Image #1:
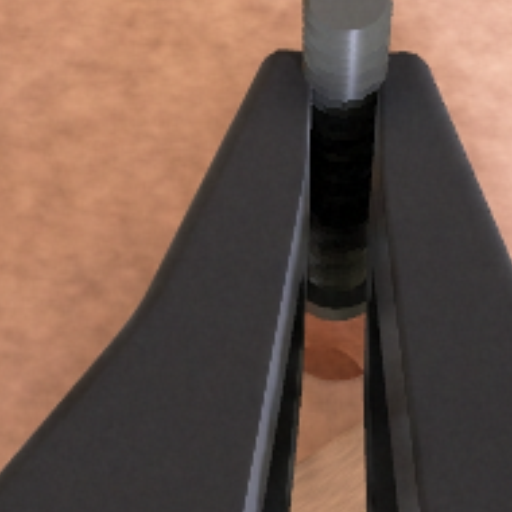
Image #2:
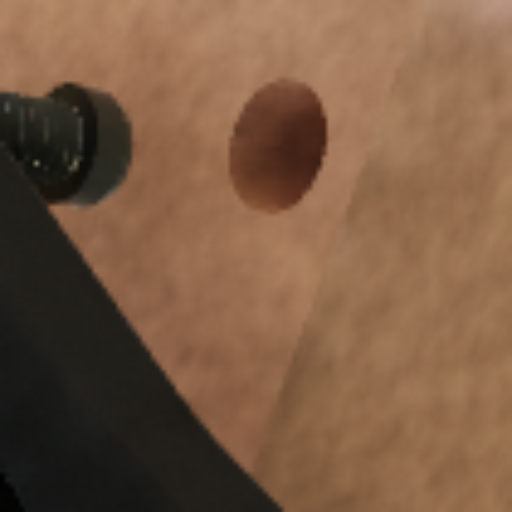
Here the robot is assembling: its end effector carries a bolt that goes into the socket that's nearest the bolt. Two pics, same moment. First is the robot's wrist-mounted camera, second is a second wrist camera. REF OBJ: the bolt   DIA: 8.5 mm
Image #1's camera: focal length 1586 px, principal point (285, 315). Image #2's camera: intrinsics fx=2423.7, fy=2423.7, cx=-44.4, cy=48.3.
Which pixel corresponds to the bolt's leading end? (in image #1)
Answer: (335, 284)

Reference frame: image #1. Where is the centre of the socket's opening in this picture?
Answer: (334, 332)

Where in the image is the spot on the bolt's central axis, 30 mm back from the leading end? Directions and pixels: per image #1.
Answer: (344, 93)

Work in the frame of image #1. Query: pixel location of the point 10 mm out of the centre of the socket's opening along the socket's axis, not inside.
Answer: (345, 286)

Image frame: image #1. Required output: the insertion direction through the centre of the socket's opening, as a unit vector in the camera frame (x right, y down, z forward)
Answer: [-0.08, 0.44, 0.90]

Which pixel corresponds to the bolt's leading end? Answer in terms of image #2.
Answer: (107, 151)

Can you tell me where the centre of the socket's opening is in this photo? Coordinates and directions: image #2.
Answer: (276, 145)

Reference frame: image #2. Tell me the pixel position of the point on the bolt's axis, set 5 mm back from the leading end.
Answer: (49, 141)

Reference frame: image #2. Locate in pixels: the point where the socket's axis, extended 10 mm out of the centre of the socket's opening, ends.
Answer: (179, 118)

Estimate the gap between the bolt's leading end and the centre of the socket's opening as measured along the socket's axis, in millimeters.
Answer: 16.9 mm

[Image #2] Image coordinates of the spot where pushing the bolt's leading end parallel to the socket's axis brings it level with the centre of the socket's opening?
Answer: (277, 195)

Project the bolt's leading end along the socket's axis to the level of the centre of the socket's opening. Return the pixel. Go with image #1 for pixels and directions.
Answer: (317, 364)

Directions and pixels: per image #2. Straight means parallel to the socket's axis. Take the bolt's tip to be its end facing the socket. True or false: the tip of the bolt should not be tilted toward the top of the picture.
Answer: True

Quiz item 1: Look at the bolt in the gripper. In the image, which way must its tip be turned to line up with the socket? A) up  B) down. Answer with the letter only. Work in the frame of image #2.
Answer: B

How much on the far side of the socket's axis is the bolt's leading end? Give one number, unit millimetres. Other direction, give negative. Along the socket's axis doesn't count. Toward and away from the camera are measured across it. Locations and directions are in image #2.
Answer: -1.4

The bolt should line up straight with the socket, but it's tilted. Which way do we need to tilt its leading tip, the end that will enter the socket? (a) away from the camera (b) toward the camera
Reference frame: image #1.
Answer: b

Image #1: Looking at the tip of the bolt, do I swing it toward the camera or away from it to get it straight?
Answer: Toward
